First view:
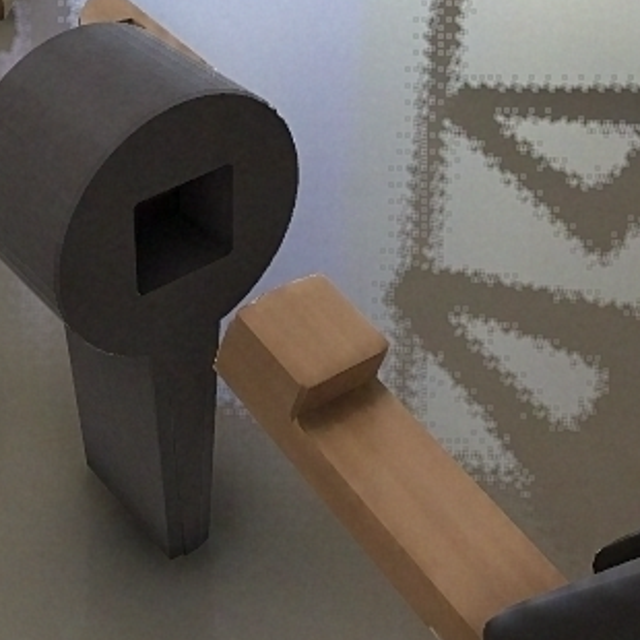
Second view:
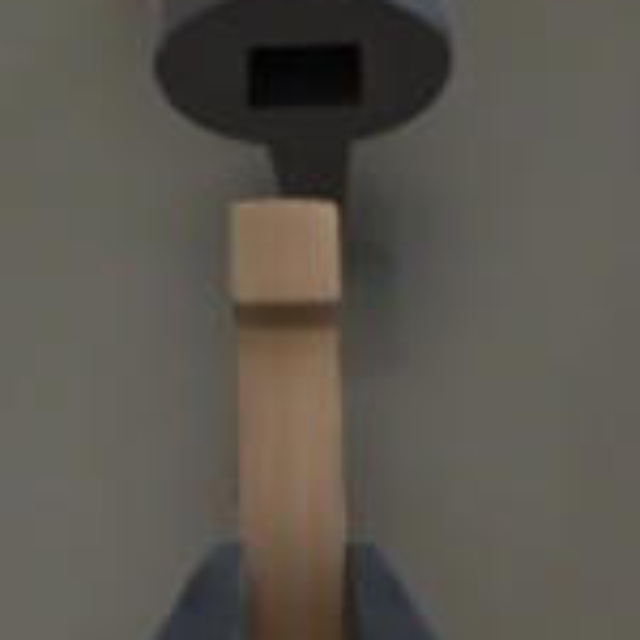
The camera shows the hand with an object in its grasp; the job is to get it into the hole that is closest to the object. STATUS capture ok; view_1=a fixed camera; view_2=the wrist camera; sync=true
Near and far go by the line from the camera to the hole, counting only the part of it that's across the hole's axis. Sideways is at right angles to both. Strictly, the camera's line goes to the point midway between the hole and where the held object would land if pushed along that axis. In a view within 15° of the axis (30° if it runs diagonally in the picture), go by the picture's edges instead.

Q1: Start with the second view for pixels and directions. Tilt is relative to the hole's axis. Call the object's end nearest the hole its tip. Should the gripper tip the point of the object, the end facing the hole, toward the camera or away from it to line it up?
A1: Away from it

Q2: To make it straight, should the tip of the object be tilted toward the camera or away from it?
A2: The tip should be tilted 14.2° away from the camera.

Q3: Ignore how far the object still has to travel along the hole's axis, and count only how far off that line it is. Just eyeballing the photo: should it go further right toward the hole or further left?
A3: It should go further right.
